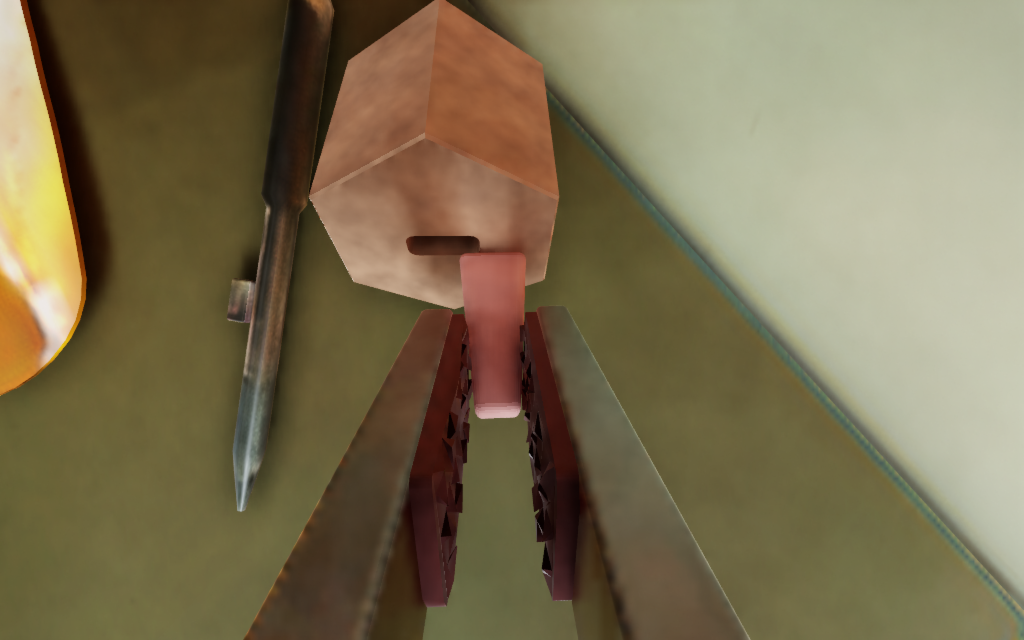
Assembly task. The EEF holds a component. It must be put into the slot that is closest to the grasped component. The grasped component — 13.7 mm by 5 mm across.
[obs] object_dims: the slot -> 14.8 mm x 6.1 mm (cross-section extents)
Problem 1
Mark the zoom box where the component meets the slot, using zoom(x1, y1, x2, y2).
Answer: zoom(410, 180, 650, 420)
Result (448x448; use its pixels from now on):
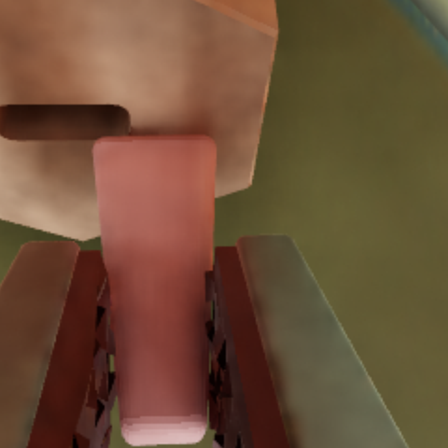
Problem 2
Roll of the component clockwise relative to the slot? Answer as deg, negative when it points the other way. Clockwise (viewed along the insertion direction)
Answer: 0
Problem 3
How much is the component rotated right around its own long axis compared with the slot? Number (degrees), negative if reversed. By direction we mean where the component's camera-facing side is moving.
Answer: 0
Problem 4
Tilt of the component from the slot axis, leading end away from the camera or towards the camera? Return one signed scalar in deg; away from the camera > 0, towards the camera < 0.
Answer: 0
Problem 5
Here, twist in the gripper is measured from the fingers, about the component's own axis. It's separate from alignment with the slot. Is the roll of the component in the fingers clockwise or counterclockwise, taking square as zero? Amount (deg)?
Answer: clockwise, 1 deg
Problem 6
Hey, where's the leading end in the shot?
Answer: (154, 143)
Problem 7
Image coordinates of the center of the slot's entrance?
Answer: (62, 123)
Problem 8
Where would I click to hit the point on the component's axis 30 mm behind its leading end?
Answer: (163, 398)
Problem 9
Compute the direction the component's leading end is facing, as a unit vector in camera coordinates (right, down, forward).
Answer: [-0.05, -0.87, 0.49]
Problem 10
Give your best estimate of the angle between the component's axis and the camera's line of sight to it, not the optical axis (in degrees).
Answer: 52 deg
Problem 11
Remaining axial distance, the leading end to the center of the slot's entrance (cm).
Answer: 0.08 cm
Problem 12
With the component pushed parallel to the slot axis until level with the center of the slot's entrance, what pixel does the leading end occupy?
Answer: (154, 138)
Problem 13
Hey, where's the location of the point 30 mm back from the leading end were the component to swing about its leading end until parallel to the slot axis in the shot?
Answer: (157, 398)
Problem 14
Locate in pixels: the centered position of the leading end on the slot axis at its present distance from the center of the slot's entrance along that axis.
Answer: (62, 128)
